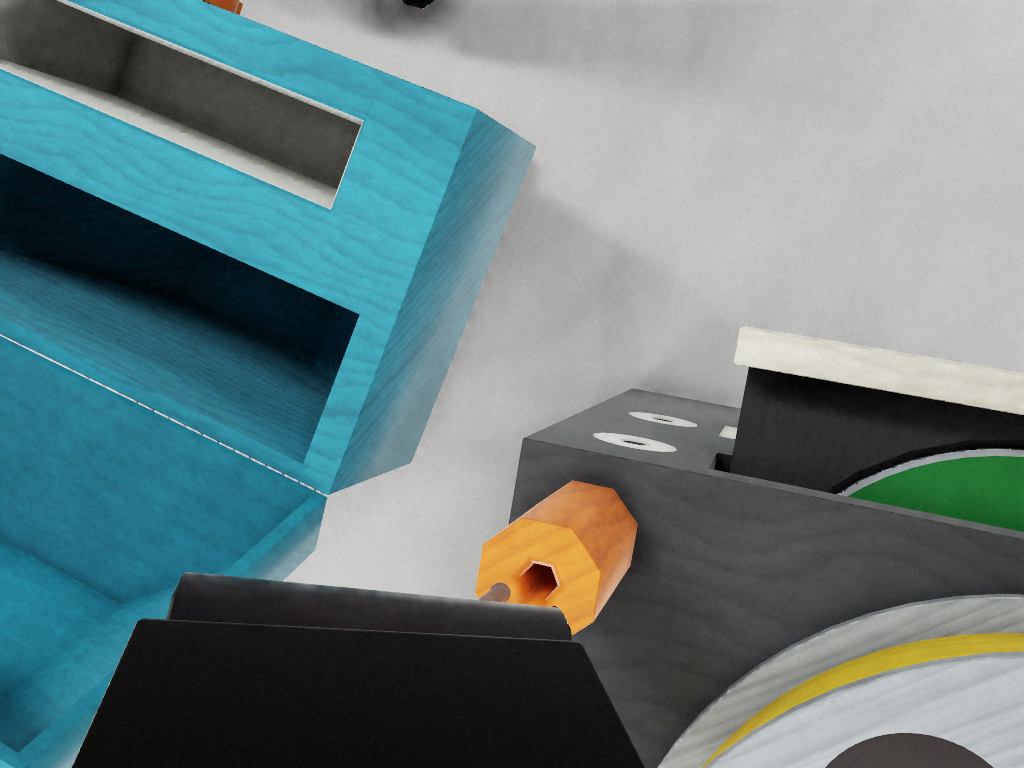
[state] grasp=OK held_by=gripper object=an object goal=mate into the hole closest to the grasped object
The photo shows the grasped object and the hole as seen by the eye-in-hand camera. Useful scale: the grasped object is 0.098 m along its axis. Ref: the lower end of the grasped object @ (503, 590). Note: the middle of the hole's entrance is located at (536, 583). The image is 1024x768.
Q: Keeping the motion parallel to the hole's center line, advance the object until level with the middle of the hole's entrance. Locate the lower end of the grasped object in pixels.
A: (514, 580)
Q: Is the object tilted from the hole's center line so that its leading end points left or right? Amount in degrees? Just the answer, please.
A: Right, 3.3°
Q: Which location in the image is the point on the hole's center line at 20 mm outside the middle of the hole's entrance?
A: (507, 613)
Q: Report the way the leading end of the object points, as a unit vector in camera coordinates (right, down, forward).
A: [0.31, -0.08, 0.95]
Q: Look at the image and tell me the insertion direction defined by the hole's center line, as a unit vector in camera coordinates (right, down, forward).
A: [0.25, -0.06, 0.96]
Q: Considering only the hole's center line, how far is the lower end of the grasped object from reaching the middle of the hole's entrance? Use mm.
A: 7.2 mm
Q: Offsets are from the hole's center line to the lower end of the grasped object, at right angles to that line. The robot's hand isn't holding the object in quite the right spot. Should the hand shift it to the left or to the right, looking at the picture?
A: It should shift it to the right.
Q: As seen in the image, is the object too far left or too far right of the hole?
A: Too far left
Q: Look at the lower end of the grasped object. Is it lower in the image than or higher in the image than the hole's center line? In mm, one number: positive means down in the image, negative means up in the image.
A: -0.2
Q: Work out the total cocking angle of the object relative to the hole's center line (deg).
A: 3.4°
